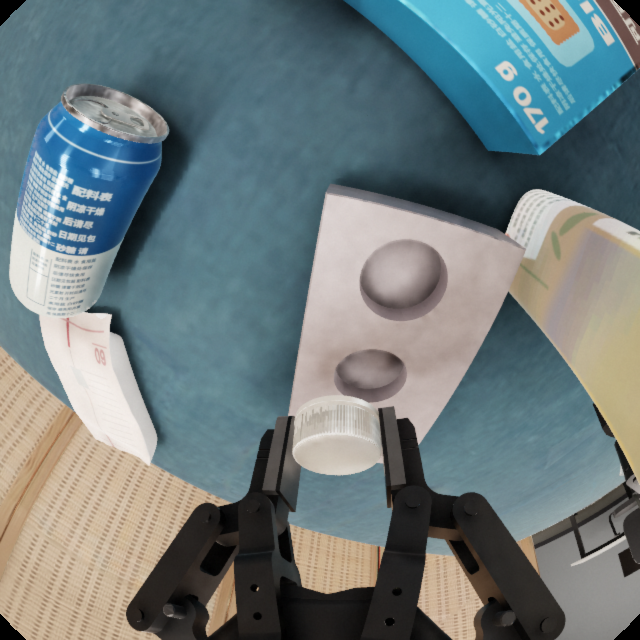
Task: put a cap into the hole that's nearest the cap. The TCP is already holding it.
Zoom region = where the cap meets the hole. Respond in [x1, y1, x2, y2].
[260, 300, 460, 500]
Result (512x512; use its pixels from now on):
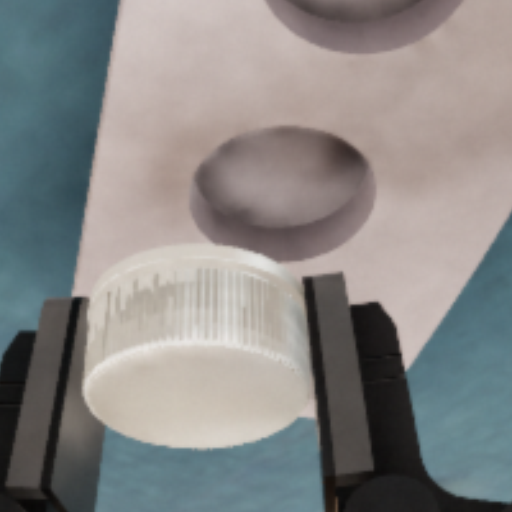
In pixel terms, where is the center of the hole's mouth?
(282, 200)
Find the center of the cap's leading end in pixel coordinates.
(198, 312)
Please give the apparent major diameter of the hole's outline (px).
188 px
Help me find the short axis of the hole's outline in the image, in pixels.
136 px
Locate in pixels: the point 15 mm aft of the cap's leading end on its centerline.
(196, 388)
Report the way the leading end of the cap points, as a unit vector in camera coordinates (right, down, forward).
[0.06, -0.58, 0.81]
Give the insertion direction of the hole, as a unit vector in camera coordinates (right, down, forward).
[0.09, -0.54, 0.84]
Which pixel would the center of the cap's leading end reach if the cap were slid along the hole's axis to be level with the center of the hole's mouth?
(205, 190)
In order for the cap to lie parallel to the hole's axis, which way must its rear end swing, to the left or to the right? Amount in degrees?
Left, 2 deg
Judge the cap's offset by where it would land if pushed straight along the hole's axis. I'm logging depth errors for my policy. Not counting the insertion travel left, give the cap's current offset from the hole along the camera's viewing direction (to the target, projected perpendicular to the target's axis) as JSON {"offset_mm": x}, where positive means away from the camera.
{"offset_mm": -3}
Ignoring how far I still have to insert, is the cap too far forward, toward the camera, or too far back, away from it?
It's too far forward.
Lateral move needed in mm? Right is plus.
15 mm
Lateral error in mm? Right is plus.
-15 mm
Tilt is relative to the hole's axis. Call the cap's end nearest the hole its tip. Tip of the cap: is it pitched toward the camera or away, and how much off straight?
Toward, 3°
